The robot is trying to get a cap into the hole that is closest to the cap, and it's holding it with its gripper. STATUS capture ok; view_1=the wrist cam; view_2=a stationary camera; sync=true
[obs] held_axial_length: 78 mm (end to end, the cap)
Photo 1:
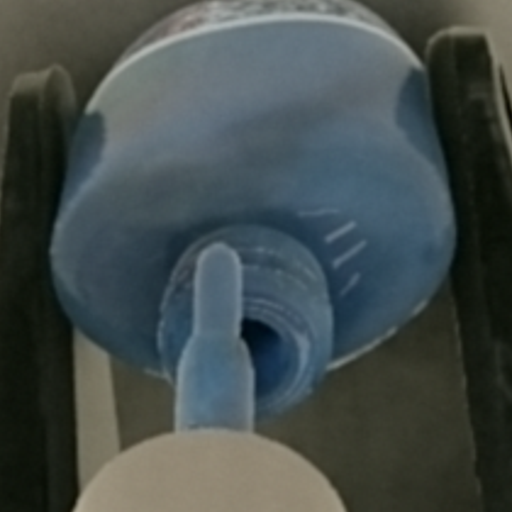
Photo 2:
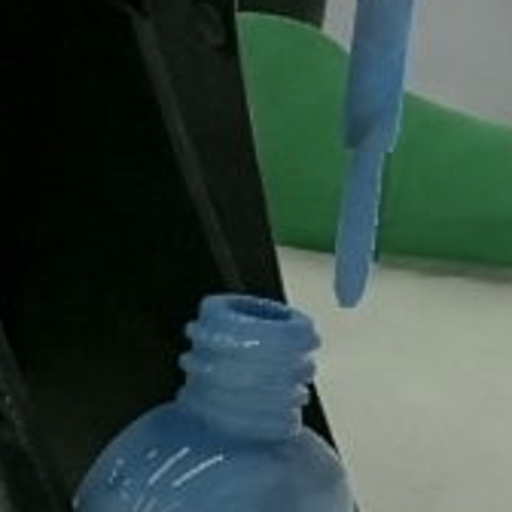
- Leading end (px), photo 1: (219, 252)
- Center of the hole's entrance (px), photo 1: (243, 358)
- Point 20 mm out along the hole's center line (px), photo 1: (237, 494)
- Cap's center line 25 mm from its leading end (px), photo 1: (212, 455)
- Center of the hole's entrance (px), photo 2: (258, 310)
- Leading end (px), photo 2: (347, 307)
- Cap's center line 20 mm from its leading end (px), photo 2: (376, 71)
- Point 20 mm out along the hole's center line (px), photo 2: (298, 90)
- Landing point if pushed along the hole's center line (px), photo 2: (340, 343)
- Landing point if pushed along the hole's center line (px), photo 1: (220, 232)
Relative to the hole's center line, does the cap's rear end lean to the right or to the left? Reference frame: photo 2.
Left
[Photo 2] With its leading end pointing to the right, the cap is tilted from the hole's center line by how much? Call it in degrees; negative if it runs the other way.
4
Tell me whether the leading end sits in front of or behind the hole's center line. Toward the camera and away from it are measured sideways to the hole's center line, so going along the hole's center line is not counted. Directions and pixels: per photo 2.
In front
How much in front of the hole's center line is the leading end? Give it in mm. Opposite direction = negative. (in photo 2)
6.4
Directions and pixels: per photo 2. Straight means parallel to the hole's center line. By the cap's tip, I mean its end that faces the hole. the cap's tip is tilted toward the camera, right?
yes
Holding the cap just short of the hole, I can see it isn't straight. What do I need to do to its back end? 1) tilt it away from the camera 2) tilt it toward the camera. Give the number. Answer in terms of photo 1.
2
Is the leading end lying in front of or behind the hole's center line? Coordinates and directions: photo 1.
In front
